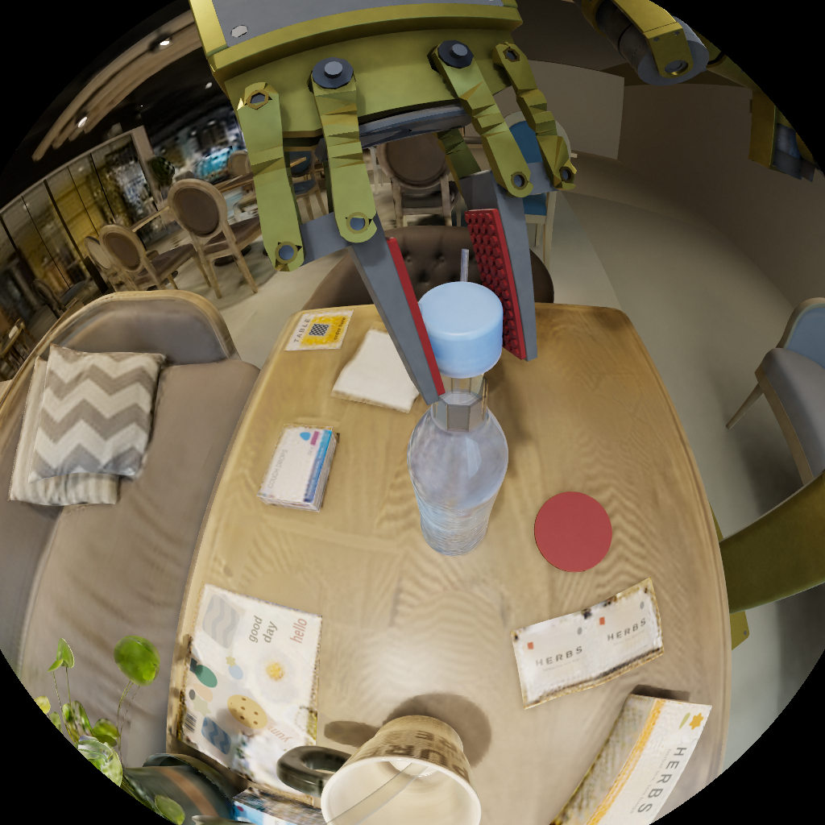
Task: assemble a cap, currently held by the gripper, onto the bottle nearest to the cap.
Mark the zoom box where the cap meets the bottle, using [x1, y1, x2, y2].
[410, 280, 570, 440]
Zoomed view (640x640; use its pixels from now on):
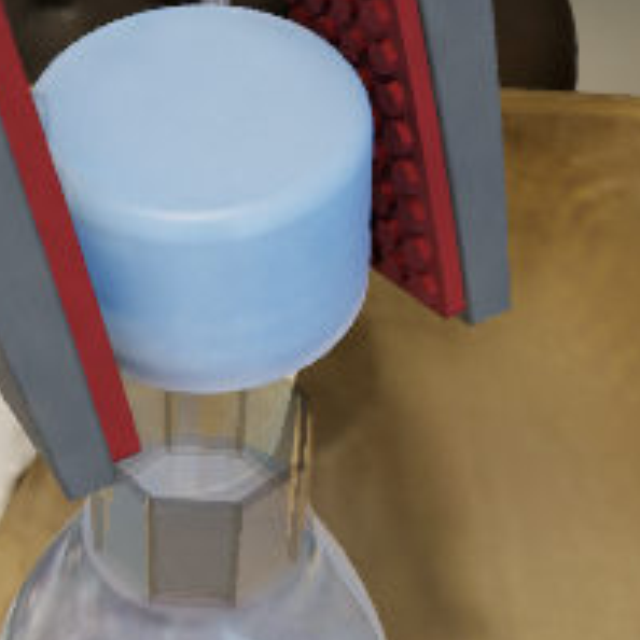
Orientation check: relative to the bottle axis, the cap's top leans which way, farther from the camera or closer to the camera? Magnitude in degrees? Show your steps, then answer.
If it were straight, the cap would be seen about 49° from end-on
It's seen about 42° from end-on
Its top leans 49 - 42 = 7° closer to the camera, so its leading end points farther from the camera
Answer: Closer, 7 degrees
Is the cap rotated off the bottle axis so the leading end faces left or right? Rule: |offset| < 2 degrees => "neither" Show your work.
Leading end at (207, 270)
20 mm back along its center line: (195, 120)
If it were straight, that would be at (209, 104)
The difference has a component of 13.3 px left
At about 11.29 px/mm, that's 13.3 / 11.29 = 1.2 mm
Its top leans asin(1.2 / 20) = 3° that way, so its leading end points right
Answer: Right
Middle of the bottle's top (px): (200, 422)
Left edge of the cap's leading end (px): (49, 274)
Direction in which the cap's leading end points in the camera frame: [0.16, 0.51, 0.84]
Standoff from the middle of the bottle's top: 22.6 mm
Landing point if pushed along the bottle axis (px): (204, 422)
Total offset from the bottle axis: 0.4 mm
